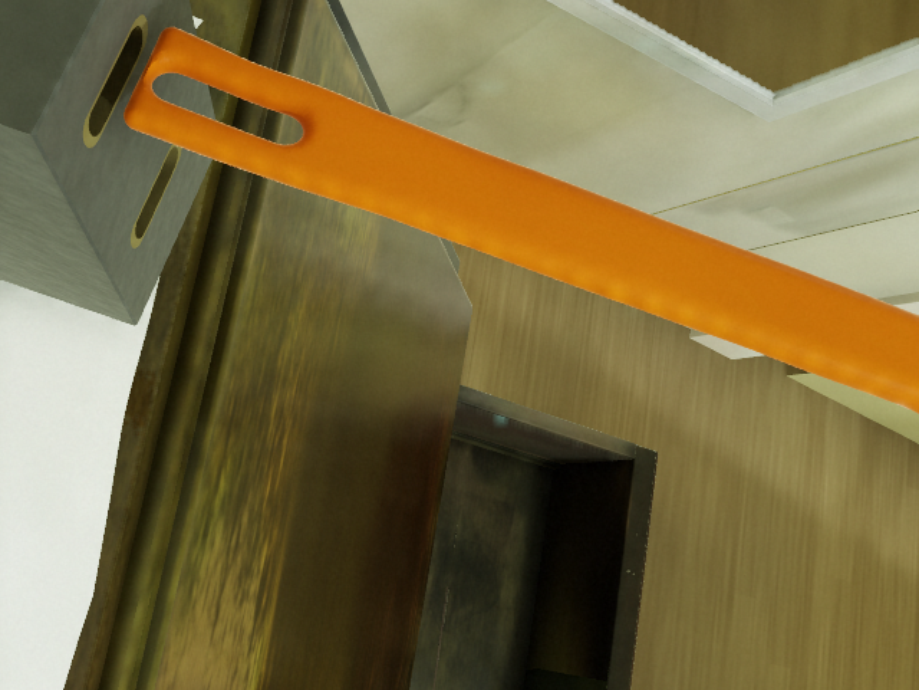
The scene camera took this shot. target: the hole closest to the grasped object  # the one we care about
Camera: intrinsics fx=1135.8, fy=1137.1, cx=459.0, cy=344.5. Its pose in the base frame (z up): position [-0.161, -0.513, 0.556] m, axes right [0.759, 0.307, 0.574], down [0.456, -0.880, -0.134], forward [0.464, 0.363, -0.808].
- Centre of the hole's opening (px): [116, 81]
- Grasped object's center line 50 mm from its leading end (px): [394, 171]
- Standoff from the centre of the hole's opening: 4 mm
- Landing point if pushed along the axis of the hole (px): [122, 67]
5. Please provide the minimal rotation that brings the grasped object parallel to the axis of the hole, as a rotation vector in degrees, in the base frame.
[1, -10, -3]
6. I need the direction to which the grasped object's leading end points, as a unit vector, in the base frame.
[-0.93, -0.05, -0.35]
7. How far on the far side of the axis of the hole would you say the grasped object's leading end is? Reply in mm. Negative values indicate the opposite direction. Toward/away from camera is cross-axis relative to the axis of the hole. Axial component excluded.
+1
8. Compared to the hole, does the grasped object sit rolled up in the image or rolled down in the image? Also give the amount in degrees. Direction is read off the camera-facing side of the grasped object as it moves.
Up, 4 degrees
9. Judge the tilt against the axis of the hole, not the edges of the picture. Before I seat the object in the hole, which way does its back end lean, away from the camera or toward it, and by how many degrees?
Away from the camera, by 10 degrees.
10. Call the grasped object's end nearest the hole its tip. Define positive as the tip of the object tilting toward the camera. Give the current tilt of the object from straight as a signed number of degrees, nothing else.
10
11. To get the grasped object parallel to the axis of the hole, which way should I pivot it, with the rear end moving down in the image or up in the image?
Up
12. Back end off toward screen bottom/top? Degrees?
Toward screen bottom, 2°
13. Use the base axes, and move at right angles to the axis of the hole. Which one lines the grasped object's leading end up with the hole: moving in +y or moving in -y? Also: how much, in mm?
-y, 3 mm
